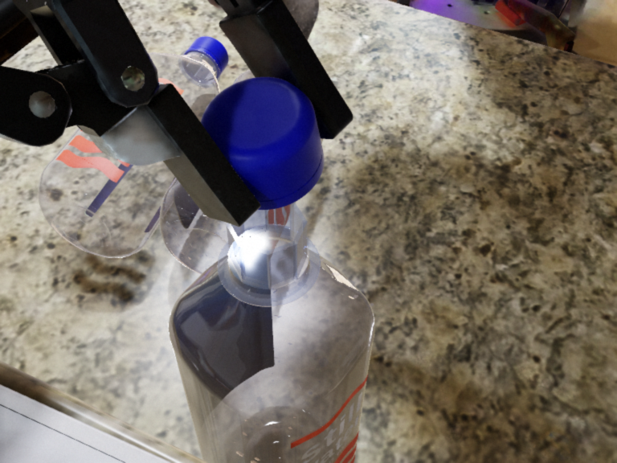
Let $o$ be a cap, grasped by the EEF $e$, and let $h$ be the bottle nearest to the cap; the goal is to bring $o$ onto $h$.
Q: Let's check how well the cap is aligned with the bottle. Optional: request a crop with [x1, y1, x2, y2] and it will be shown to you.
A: [120, 50, 410, 340]
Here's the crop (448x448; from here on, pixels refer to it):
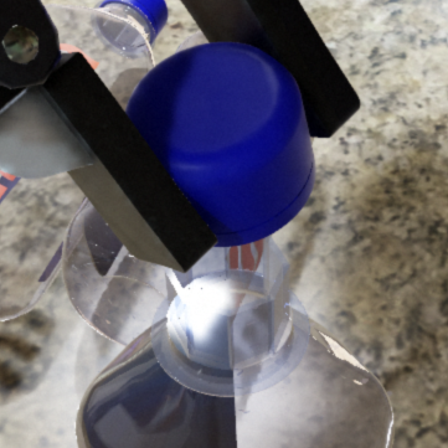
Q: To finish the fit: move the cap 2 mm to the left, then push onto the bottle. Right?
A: No. Swing the cap's upper end 10 deg to the right and 8 deg further from the camera, pivoting on its lower end. Then make that move, and slide it straight on.
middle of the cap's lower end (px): (233, 178)
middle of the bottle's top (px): (227, 267)
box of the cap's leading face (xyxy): [151, 113, 315, 248]
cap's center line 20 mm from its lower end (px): (207, 101)
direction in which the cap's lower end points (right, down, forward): [0.15, 0.53, 0.84]
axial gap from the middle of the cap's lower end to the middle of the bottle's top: 24 mm
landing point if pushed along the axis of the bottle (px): (236, 270)
